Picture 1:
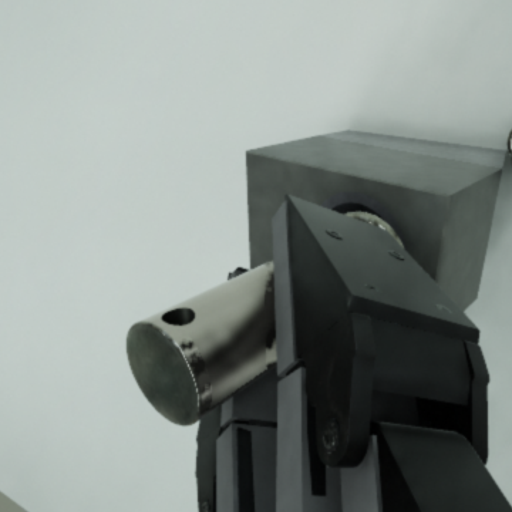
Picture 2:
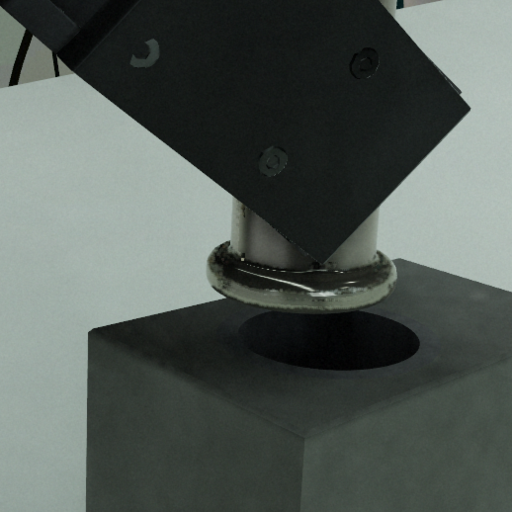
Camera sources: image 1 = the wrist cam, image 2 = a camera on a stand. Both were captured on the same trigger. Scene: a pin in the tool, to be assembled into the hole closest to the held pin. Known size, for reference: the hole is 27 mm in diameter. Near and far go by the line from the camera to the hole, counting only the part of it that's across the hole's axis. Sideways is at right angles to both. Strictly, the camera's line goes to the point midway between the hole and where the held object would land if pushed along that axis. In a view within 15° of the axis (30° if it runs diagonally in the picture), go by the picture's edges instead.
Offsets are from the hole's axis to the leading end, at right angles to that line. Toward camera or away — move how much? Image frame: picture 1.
9.6 mm away from the camera.
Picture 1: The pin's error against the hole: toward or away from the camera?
Toward
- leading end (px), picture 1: (366, 258)
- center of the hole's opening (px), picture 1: (355, 248)
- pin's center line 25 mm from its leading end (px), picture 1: (306, 292)
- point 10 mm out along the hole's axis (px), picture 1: (335, 259)
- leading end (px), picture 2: (301, 286)
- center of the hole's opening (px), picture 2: (329, 335)
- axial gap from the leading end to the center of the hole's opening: 10.2 mm
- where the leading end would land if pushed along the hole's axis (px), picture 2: (296, 356)
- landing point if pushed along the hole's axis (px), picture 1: (386, 247)
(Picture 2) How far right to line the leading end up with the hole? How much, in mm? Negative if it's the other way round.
4.5
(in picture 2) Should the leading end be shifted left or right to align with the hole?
right
